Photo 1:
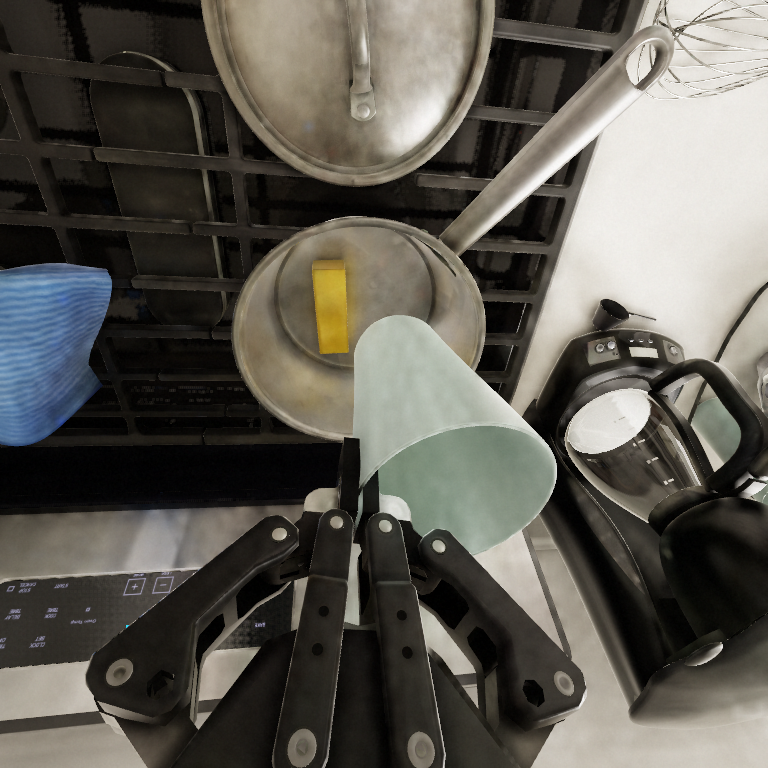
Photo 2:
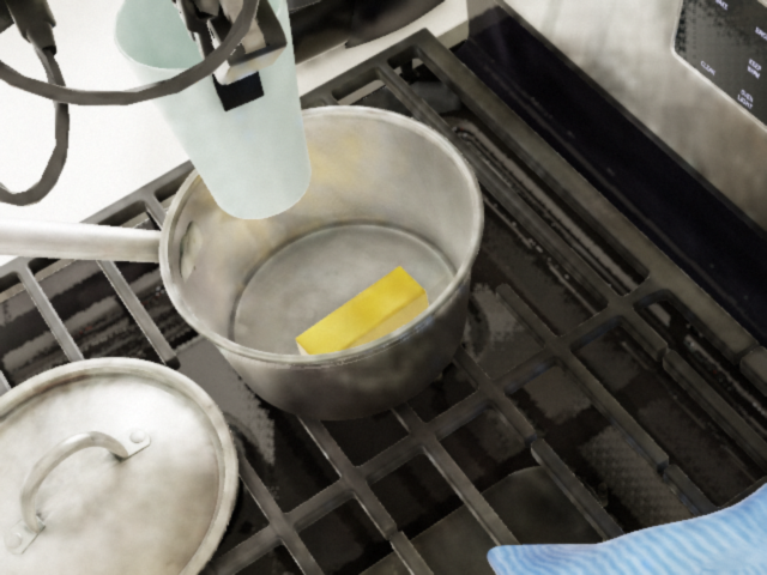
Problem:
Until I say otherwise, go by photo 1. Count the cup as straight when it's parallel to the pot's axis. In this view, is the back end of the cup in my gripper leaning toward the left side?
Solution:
No

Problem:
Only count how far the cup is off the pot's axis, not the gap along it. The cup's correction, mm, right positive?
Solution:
-23.1 mm

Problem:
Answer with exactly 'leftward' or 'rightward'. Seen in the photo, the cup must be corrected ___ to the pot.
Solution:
leftward

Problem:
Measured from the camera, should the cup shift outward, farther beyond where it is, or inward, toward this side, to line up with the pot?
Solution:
Outward
